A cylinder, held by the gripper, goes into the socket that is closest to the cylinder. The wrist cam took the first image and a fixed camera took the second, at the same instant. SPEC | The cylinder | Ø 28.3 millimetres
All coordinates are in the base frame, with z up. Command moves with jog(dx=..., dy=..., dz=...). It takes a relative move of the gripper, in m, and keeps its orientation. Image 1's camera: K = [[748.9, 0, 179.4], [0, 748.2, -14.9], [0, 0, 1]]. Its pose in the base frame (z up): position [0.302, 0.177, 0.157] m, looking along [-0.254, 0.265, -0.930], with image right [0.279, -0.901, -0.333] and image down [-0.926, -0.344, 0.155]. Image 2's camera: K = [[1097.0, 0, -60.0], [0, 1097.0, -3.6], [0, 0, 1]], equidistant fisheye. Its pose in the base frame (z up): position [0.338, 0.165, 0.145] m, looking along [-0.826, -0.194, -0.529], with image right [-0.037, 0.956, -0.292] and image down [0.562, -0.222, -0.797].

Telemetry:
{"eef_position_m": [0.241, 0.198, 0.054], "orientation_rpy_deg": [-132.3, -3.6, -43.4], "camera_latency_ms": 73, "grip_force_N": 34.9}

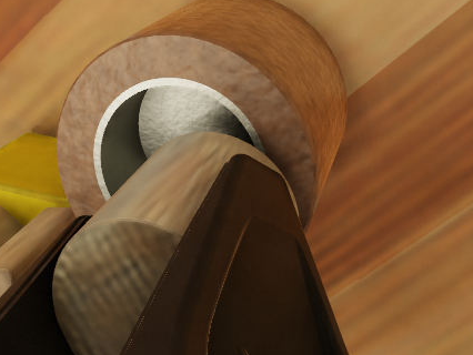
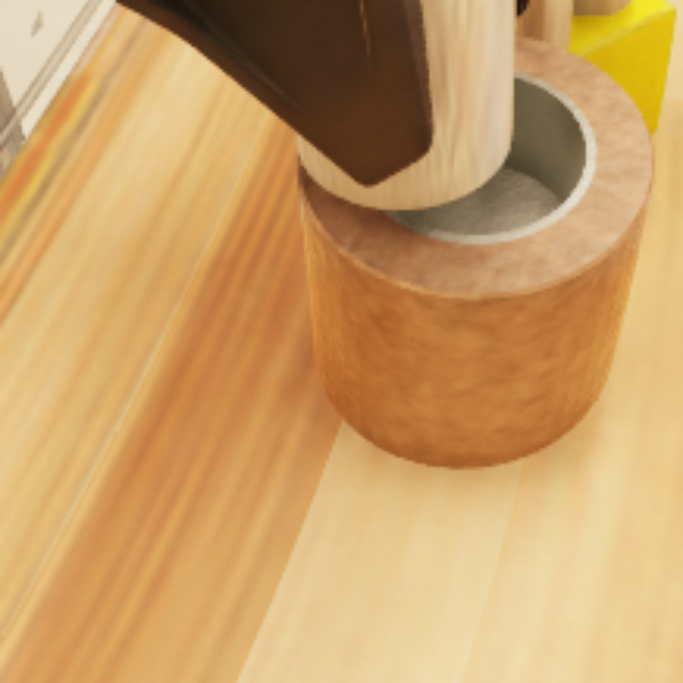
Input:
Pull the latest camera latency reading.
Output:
73 ms
